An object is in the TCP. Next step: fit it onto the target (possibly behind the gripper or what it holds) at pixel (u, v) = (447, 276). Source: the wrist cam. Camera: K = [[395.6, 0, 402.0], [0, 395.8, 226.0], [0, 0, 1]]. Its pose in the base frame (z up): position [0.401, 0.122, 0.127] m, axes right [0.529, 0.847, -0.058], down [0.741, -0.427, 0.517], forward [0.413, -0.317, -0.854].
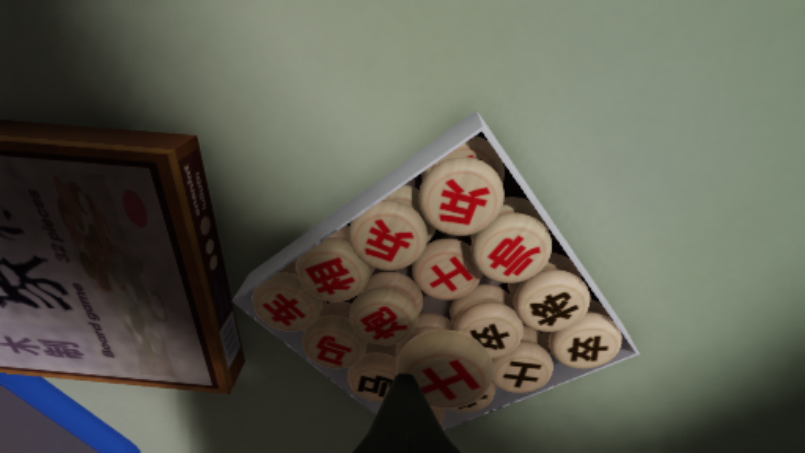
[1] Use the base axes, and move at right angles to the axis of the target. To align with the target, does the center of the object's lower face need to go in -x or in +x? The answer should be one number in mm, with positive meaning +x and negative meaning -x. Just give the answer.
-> 2.5
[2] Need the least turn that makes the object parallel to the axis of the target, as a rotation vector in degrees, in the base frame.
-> [-1, 1, 0]
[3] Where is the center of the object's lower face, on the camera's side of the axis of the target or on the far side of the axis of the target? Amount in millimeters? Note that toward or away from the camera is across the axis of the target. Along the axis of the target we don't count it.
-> 1.6 mm to the camera's side
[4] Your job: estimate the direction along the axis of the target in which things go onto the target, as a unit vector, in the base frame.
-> [0.00, 0.00, -1.00]
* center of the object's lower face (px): (444, 358)
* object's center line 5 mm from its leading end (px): (444, 373)
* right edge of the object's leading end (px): (489, 358)
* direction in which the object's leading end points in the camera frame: [0.08, -0.51, 0.86]
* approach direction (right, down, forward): [0.06, -0.52, 0.85]
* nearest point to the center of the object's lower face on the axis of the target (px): (452, 362)
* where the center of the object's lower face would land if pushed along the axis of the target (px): (440, 273)
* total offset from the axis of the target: 2.9 mm
